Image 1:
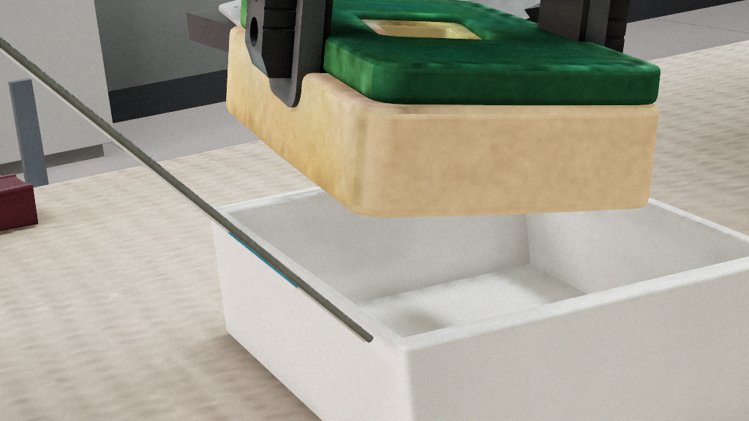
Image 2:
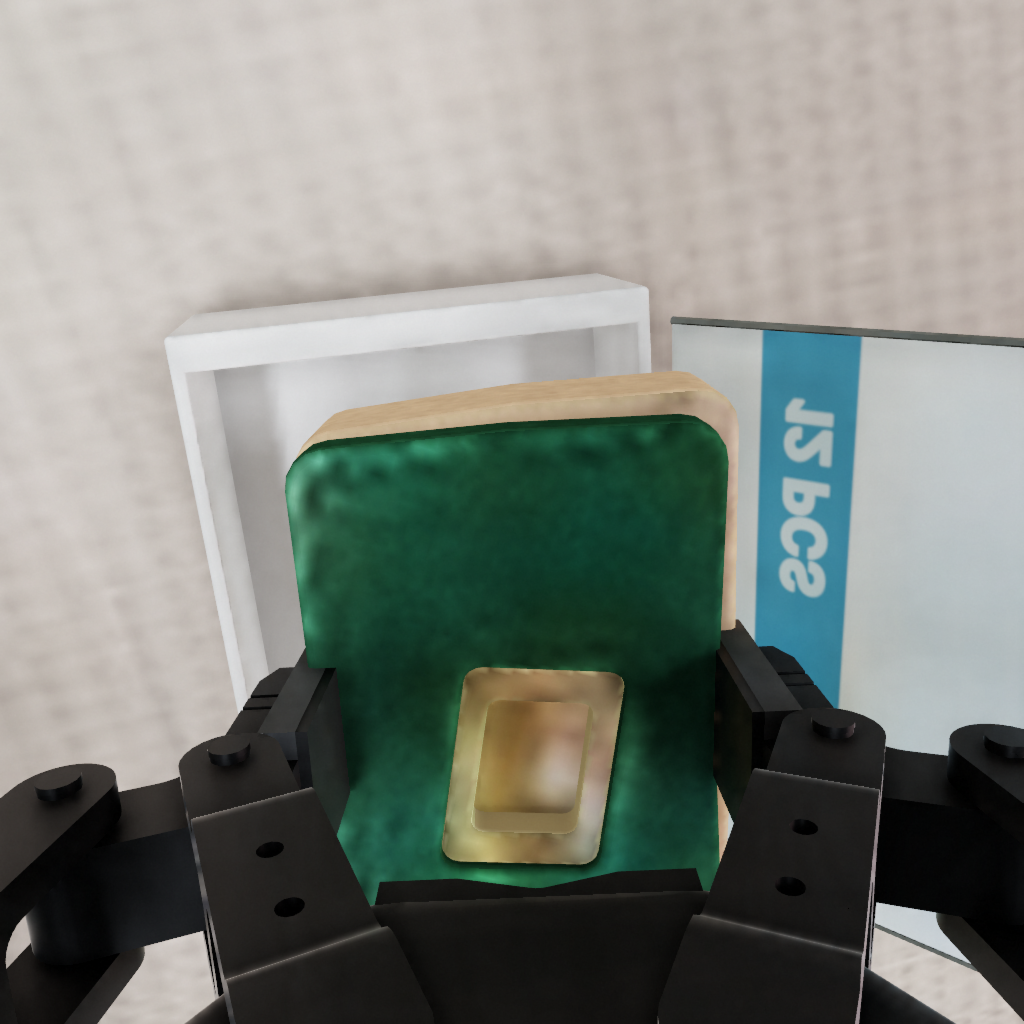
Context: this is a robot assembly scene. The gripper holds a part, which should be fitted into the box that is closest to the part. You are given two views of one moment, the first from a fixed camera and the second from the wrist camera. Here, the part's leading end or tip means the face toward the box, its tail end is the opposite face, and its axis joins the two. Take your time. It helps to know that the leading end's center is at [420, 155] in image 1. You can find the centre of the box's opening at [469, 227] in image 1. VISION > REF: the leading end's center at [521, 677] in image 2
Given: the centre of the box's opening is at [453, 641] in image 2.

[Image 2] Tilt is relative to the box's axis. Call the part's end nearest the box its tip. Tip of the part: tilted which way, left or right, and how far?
9.2° to the right
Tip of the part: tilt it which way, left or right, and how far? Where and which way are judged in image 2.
9.2° to the left
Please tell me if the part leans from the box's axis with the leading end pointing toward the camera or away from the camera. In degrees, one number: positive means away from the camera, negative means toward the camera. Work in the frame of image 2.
4.8
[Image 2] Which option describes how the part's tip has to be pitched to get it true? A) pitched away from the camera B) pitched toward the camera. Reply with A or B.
B
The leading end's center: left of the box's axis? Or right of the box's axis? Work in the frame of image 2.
right
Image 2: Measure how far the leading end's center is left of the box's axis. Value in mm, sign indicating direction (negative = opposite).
-10.6
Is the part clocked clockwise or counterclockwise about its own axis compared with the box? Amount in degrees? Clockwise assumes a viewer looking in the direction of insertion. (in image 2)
clockwise, 0.8 degrees
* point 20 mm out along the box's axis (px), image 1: [461, 145]
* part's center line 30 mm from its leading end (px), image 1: [430, 26]
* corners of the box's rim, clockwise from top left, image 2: [186, 371], [644, 326], [653, 844], [288, 912]
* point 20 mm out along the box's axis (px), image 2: [466, 689]
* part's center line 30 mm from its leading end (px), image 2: [525, 766]
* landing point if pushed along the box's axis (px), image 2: [503, 631]
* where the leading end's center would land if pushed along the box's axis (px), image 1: [428, 236]
